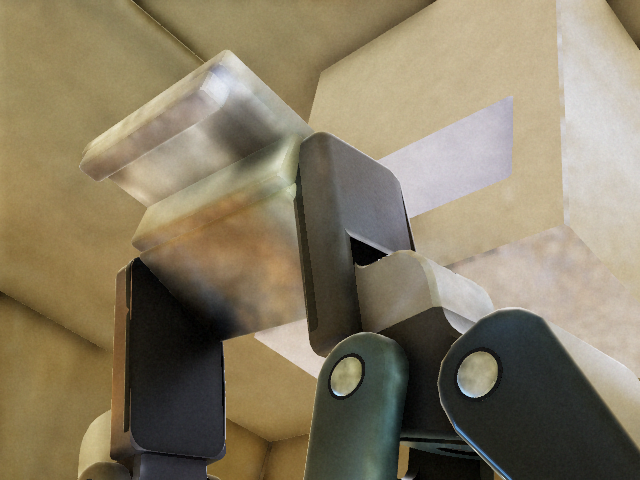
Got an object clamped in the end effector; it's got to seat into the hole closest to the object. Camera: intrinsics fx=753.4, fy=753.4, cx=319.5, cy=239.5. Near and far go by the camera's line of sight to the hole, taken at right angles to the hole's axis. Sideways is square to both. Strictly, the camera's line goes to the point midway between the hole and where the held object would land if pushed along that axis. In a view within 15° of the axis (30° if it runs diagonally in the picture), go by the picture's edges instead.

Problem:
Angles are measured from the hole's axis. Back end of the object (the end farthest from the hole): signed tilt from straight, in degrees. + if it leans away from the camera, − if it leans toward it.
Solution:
3°

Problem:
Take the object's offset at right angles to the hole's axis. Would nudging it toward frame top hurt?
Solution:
No

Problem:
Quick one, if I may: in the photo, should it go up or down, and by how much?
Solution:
Up, 29 mm

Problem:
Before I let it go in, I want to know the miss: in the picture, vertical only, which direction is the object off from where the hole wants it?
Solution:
Down

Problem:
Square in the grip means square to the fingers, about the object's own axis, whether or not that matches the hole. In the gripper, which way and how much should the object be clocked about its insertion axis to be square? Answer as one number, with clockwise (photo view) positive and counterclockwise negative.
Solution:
-13°

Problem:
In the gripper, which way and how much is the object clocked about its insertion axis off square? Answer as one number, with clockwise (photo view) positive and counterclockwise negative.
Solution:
13°

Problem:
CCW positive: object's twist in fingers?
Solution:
-13°

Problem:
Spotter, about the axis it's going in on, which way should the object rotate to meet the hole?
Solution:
Counterclockwise

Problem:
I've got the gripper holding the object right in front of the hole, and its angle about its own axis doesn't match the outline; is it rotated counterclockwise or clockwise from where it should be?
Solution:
It's rotated 5° clockwise from where it should be.

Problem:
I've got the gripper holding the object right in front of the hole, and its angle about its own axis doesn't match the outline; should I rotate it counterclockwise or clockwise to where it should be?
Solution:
Rotate it 5° counterclockwise.
